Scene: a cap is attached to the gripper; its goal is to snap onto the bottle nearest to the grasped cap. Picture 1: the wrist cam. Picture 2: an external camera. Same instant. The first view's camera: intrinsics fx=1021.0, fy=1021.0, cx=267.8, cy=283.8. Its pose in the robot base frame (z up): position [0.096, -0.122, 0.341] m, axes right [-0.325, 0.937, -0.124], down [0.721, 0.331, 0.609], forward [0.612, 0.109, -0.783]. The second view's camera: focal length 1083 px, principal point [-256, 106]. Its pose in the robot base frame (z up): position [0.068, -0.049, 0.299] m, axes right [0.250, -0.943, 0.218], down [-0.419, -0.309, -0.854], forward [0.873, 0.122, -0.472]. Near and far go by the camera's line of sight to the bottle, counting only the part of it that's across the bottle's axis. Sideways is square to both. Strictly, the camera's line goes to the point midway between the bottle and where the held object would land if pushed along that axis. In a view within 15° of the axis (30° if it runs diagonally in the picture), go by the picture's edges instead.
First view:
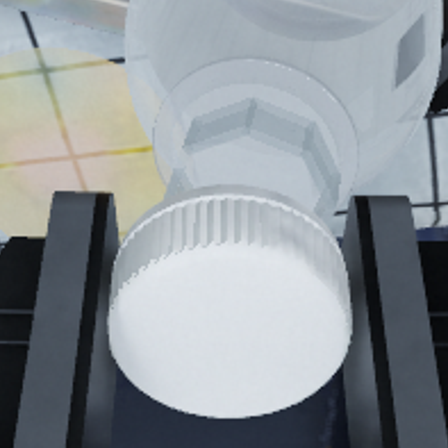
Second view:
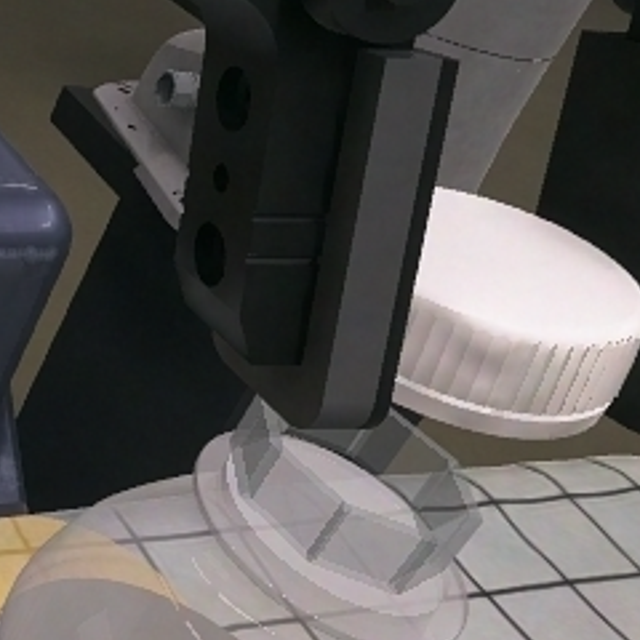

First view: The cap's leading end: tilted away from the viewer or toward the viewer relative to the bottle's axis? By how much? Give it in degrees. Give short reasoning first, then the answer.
Leading end at [230, 275]
10 mm back along its center line: [229, 330]
If it were straight, that would be at [217, 325]
The difference has a component of 2.4 px away from the viewer
At about 6.25 px/mm, that's 2.4 / 6.25 = 0.4 mm
Its rear end leans asin(0.4 / 10) = 2° that way, so its leading end points toward the viewer
Final answer: toward, 2°

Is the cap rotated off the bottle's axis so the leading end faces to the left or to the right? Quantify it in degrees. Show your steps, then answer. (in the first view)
Leading end at [230, 275]
10 mm back along its center line: [229, 330]
If it were straight, that would be at [217, 325]
The difference has a component of 13.3 px to the right
At about 8.32 px/mm, that's 13.3 / 8.32 = 1.6 mm
Its rear end leans asin(1.6 / 10) = 9° that way, so its leading end points to the left
Final answer: left, 9°

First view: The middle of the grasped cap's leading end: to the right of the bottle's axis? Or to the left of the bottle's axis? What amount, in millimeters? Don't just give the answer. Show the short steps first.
Leading end at [230, 275], bottle at [249, 203]
Gap along the axis ≈ 15.9 mm
Pushed straight on, it lands at [247, 206]
Its miss has a component of 1.0 px to the left
Scale that way ≈ 7.17 px/mm
Offset = 1.0 / 7.17 = 0.1 mm
Final answer: left, 0.1 mm

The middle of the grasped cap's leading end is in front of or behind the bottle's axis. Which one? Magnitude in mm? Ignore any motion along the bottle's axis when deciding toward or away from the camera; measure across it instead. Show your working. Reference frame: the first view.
The first view: leading end at [230, 275], bottle at [249, 203]
The second view: leading end at [438, 344], bottle at [366, 453]
Let g be the gap along the axis, d the offset away from the first view's camera, and s the offset to the right in the first view
s ≈ -0.1 mm
In the first view it looks 9.5 mm out along the axis: 0.56 g + 0.83 d = 9.5
In the second view it looks 13.9 mm out along the axis: 0.86 g + 0.41 d - 0.31 s = 13.9
Solving: g = 15.7 mm, d = 0.8 mm
Final answer: behind, 0.8 mm
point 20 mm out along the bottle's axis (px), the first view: [227, 291]
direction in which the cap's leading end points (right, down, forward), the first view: [-0.02, -0.67, 0.74]
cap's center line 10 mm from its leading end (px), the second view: [471, 265]
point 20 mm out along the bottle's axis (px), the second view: [460, 318]
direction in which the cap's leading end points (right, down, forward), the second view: [-0.07, 0.90, 0.43]
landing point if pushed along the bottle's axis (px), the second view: [365, 449]
